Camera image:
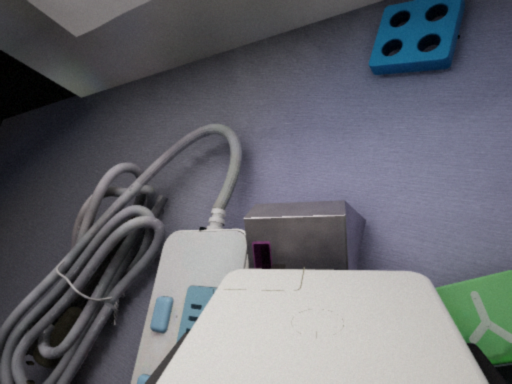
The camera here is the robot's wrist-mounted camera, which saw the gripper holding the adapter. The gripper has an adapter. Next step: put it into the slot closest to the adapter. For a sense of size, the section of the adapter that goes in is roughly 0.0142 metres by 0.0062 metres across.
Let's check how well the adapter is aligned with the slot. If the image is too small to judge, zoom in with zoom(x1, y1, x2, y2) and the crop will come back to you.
zoom(190, 190, 350, 350)
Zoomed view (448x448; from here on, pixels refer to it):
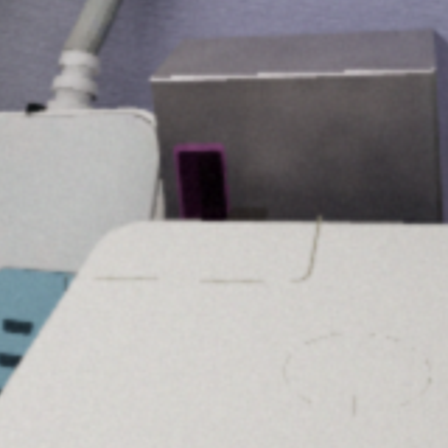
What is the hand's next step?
Shift the adapter 10.1 mm to the left and 2.8 mm toward the viewer. Then slide it straight in.
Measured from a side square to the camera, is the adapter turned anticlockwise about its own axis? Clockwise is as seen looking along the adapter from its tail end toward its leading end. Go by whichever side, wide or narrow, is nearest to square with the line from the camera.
yes
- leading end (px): (251, 249)
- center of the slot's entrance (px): (203, 195)
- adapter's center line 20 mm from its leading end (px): (231, 313)
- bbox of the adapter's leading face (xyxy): [229, 206, 274, 292]
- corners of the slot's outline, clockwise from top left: (177, 151), (221, 150), (229, 240), (186, 239)
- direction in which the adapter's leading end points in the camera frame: [0.20, -0.21, 0.96]
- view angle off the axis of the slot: 26°
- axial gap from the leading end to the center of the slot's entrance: 4.8 mm
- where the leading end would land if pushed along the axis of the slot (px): (256, 235)
